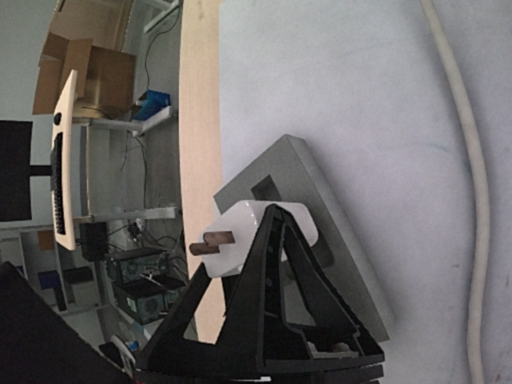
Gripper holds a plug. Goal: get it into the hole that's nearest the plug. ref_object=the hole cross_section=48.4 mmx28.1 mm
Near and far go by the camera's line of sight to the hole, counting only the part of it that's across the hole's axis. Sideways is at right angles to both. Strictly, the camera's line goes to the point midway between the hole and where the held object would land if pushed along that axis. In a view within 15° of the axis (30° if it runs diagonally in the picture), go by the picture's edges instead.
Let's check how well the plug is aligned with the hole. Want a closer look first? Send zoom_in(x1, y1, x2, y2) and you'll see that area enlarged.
zoom_in(160, 110, 370, 320)
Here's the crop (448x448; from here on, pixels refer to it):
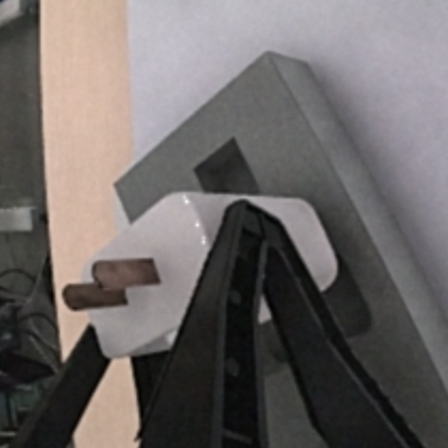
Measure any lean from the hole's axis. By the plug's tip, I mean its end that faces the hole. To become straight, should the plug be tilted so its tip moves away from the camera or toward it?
It should be tilted so its tip moves away from the camera.
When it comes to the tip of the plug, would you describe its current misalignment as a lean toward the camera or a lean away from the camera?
Toward
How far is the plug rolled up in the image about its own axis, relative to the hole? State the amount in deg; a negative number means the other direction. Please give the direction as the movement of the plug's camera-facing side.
1
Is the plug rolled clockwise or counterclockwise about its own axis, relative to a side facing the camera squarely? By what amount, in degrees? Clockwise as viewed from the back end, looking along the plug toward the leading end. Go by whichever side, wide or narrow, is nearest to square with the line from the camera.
counterclockwise, 20°
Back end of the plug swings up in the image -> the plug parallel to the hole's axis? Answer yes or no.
no
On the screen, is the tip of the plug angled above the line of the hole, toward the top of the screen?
No
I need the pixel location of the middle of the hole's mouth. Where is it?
(293, 317)
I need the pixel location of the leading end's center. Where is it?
(267, 270)
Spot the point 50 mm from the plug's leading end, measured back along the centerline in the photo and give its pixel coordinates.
(135, 283)
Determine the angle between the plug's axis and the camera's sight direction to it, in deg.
37°
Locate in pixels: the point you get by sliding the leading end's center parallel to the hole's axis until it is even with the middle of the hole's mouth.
(277, 266)
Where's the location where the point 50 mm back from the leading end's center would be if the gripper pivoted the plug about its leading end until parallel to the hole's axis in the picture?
(148, 307)
